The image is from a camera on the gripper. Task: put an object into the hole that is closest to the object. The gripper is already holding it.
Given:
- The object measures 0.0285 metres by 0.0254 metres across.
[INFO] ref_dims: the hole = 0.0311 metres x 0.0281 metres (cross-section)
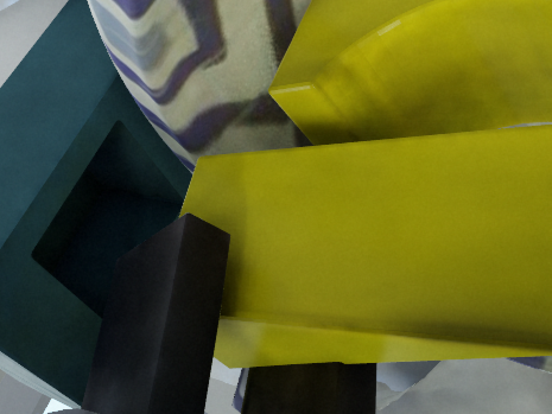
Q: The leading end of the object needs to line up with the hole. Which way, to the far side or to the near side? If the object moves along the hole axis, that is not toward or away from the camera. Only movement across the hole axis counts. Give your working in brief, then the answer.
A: Leading end at [212, 262], hole at [116, 225]
Gap along the axis ≈ 22.2 mm
Pushed straight in, it lands at [121, 240]
Its miss has a component of 8.7 px to the far side
Scale that way ≈ 3.51 px/mm
Offset = 8.7 / 3.51 = 2.5 mm
So: Near side

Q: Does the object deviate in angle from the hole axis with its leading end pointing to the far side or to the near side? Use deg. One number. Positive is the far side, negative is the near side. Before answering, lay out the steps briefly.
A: If it were straight, the object would be seen about 55° from end-on
It's seen about 56° from end-on
Its rear end leans 56 - 55 = 1° to the far side, so its leading end points to the near side
So: -1

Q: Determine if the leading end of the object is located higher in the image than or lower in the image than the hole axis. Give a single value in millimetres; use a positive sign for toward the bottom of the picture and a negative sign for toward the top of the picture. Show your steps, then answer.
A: Leading end at [212, 262], hole at [116, 225]
Gap along the axis ≈ 22.2 mm
Pushed straight in, it lands at [121, 240]
Its miss has a component of 14.2 px toward the bottom of the picture
Scale that way ≈ 5.18 px/mm
Offset = 14.2 / 5.18 = 2.7 mm
So: 2.7

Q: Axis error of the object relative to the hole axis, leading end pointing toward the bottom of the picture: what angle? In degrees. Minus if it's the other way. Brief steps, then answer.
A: Leading end at [212, 262]
50 mm back along its center line: [535, 272]
If it were straight, that would be at [533, 339]
The difference has a component of 66.9 px toward the top of the picture
At about 8.02 px/mm, that's 66.9 / 8.02 = 8.3 mm
Its rear end leans asin(8.3 / 50) = 10° that way, so its leading end points toward the bottom of the picture
So: 10

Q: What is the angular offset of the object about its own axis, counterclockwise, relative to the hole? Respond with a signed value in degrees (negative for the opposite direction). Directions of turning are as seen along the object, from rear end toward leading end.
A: 4

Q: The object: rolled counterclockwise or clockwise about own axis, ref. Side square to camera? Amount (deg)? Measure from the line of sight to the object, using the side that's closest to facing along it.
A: Clockwise, 26°
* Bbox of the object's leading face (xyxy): [145, 154, 262, 369]
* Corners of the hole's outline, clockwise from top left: [118, 117], [184, 201], [115, 330], [29, 255]
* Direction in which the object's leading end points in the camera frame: [-0.79, 0.10, 0.60]
